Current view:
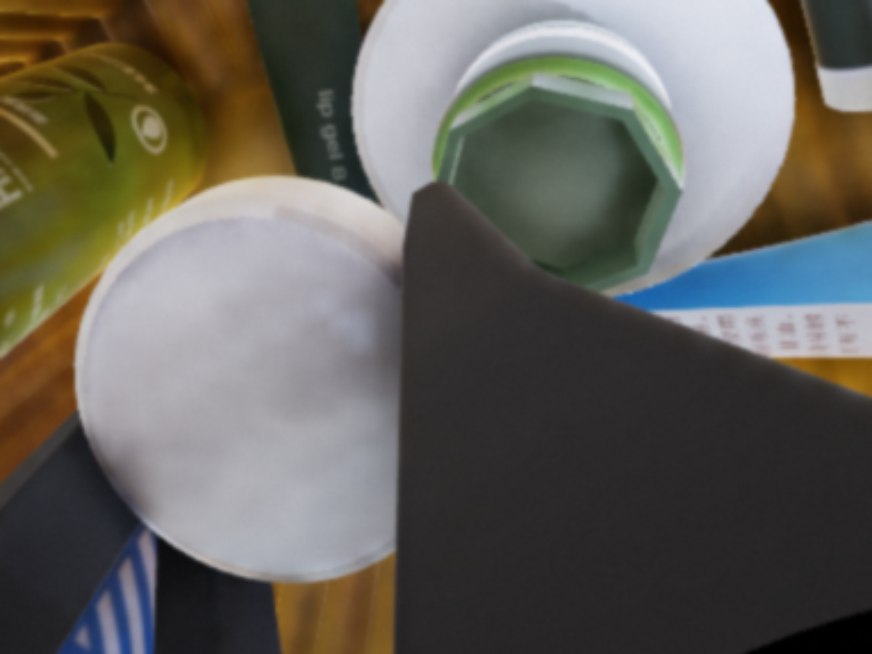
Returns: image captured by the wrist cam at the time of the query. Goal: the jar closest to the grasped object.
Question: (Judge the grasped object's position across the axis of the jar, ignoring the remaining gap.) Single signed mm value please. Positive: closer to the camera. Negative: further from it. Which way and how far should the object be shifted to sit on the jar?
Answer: 10.4
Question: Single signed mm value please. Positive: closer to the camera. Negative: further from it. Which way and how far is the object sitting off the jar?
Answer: -10.4
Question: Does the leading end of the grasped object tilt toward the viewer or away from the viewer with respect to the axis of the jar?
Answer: Away
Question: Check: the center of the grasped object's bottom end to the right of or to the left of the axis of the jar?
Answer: Left
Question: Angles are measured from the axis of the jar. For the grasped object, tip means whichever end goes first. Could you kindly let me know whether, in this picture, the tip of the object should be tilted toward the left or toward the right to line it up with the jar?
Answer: The tip should be tilted toward the right.
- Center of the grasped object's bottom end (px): (286, 352)
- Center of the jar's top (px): (548, 202)
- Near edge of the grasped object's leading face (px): (344, 185)
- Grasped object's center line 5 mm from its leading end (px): (271, 375)
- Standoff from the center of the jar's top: 28.6 mm
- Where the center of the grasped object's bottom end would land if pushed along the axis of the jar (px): (371, 218)
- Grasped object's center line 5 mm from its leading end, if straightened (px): (264, 387)
